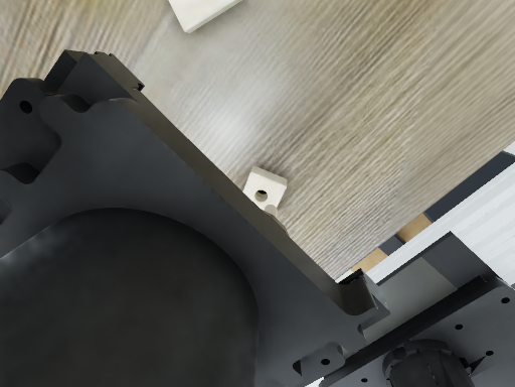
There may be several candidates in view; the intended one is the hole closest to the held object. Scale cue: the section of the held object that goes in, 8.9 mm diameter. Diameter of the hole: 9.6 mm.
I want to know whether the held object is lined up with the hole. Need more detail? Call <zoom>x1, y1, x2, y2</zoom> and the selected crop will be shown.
<zoom>210, 150, 320, 260</zoom>
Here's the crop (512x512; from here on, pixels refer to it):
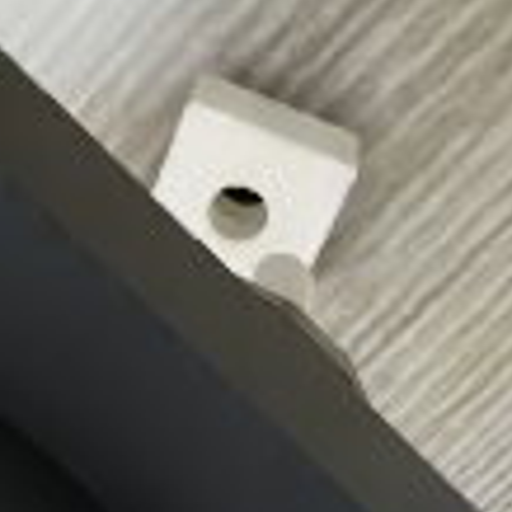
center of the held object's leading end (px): [281, 279]
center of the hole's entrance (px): [237, 214]
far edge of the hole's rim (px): [231, 241]
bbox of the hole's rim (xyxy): [208, 186, 267, 241]
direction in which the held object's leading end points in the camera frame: [0.08, -0.36, 0.93]
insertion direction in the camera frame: [0.12, -0.39, 0.91]
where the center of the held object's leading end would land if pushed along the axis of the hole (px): [293, 213]
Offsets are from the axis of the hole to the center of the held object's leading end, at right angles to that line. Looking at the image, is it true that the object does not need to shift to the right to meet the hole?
Yes
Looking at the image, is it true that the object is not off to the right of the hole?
No
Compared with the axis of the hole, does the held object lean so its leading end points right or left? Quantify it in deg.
Hard to tell from this view: somewhere between 7 degrees left and 36 degrees right. A closer look or another angle would help.
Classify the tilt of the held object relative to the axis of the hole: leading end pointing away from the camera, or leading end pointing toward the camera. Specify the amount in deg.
Unclear from this view: somewhere between 4 degrees toward and 43 degrees away. I'd look again from closer, or from another side.
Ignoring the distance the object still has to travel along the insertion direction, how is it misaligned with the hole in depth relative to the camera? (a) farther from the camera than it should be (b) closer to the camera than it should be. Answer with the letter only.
b
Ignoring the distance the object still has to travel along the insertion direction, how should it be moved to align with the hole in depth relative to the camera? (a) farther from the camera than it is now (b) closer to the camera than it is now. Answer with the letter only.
a
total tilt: 3 degrees
